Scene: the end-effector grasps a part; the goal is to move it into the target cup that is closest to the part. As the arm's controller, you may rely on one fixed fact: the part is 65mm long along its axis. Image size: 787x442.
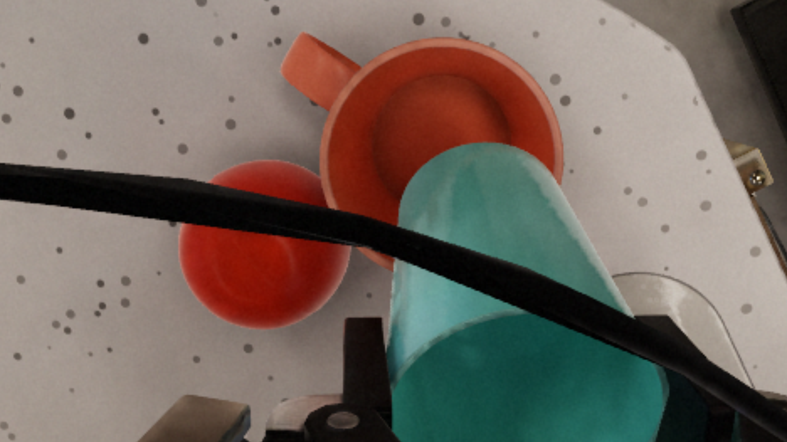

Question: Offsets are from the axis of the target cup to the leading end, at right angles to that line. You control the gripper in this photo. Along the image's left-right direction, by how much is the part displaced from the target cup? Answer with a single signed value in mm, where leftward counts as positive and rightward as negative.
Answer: -9 mm
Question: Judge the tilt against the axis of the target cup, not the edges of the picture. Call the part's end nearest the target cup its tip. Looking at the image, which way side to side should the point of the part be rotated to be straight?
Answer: Right
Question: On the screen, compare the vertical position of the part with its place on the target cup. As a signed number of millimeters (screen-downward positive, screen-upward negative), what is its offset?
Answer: +10 mm
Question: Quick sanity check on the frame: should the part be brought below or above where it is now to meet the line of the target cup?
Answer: Above
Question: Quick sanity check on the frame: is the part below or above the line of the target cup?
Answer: Below
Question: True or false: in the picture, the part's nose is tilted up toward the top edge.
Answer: True
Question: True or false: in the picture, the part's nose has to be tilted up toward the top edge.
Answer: False
